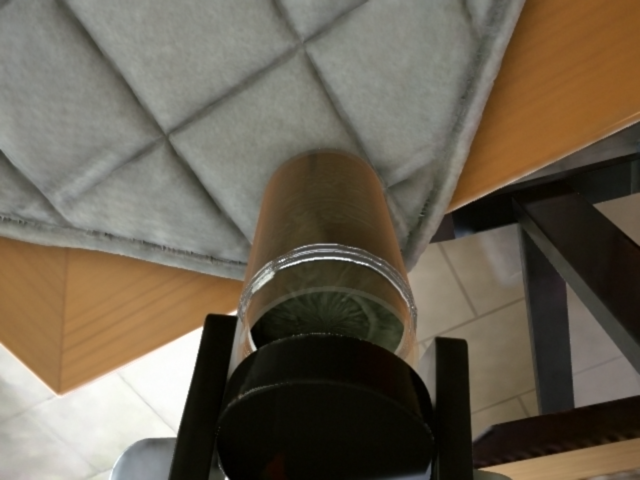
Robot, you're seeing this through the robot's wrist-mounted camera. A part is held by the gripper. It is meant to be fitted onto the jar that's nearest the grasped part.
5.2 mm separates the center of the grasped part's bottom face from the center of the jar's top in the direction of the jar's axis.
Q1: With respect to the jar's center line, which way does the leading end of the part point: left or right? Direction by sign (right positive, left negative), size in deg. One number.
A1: 5

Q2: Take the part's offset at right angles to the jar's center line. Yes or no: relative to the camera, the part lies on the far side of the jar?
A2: Yes

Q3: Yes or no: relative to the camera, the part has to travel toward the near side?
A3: Yes

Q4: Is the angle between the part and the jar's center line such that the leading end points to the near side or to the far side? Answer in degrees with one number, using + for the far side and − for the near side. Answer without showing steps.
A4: -3
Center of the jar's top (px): (328, 362)
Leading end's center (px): (327, 410)
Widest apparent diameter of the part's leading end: 206 px
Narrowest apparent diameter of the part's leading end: 140 px
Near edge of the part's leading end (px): (324, 332)
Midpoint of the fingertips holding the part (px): (333, 332)
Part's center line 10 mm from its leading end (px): (323, 450)
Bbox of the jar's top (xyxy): [236, 285, 420, 428]
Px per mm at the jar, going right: 4.5
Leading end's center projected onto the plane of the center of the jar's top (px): (327, 393)
